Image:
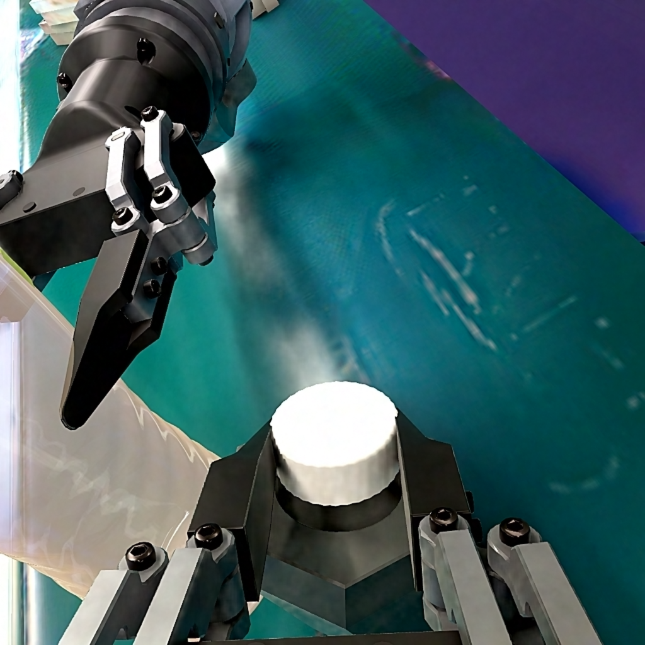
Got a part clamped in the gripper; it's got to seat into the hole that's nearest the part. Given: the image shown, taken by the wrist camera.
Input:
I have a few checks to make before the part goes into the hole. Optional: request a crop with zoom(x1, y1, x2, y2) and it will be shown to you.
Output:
zoom(270, 370, 500, 600)
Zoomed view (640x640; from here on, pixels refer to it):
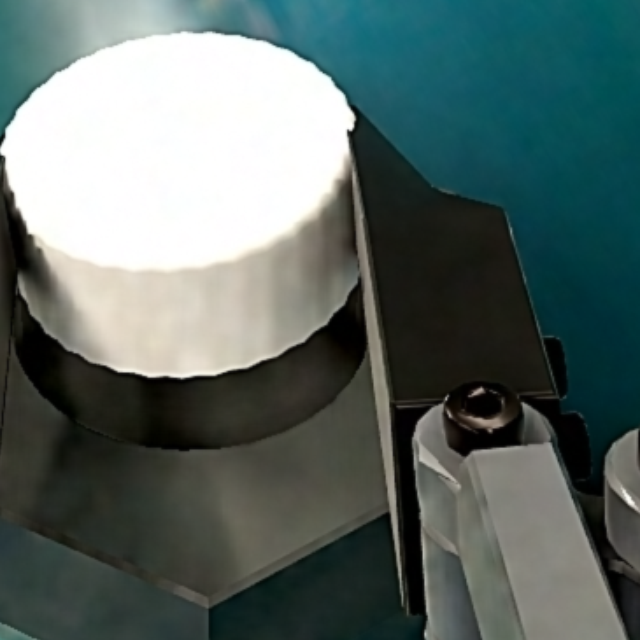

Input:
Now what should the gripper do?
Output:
Tilt the part's tail end 5° to the right, pivoting on its leading end. Move the part 1.9 mm away from the viewer. Then guide it straight in.

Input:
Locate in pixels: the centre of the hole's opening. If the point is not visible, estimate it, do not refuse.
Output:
[190, 312]

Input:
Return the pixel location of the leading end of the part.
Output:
[190, 246]

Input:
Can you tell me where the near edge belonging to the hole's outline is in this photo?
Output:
[193, 450]

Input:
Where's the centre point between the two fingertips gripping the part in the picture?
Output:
[182, 138]

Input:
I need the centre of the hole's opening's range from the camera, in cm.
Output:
20.4 cm

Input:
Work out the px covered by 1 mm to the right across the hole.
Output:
9.2

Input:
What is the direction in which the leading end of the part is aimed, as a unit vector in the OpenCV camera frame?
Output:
[0.11, 0.85, 0.51]

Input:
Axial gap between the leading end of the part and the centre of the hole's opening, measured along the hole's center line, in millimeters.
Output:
11.0 mm

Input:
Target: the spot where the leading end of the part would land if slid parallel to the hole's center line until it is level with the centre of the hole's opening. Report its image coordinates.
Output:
[191, 324]

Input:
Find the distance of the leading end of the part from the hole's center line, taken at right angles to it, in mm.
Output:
1.9 mm
